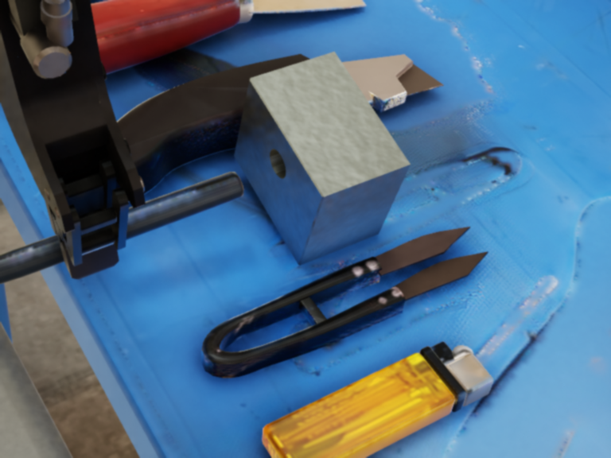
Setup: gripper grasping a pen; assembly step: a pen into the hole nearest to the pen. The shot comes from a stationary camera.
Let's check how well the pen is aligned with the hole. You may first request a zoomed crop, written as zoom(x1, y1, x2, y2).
zoom(150, 90, 330, 270)
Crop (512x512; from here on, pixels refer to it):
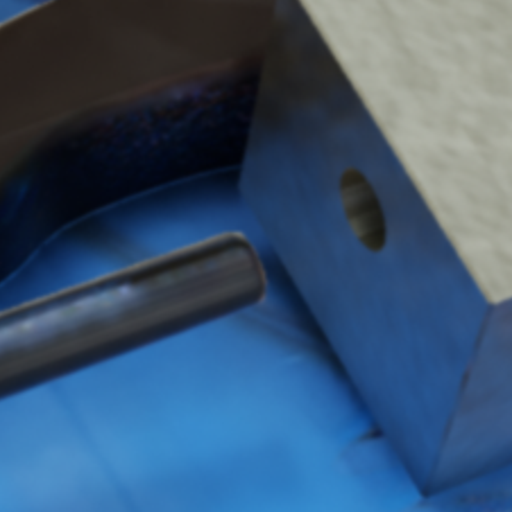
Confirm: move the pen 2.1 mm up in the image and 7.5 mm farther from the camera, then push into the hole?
Not yet. That move goes the wrong way. Tilt the pen's back end 7° closer to the camera, pivoting on its leading end. Shift the pen 2.1 mm up in the image and 7.5 mm closer to the camera. Then push it straight in.
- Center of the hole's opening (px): [362, 210]
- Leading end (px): [255, 265]
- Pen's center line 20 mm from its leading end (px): [115, 315]
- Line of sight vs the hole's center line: 68°
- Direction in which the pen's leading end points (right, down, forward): [0.90, -0.34, 0.26]
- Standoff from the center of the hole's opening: 14.1 mm
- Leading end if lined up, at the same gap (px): [268, 243]
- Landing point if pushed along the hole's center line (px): [348, 232]
